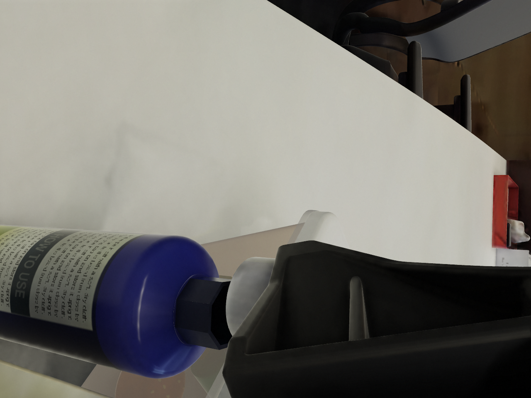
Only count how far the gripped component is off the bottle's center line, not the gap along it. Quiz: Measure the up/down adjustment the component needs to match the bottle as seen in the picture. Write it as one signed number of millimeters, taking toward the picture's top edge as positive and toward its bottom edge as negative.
-5.8 mm
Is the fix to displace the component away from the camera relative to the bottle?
No
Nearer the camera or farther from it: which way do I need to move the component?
Nearer the camera.
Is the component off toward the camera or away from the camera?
away from the camera
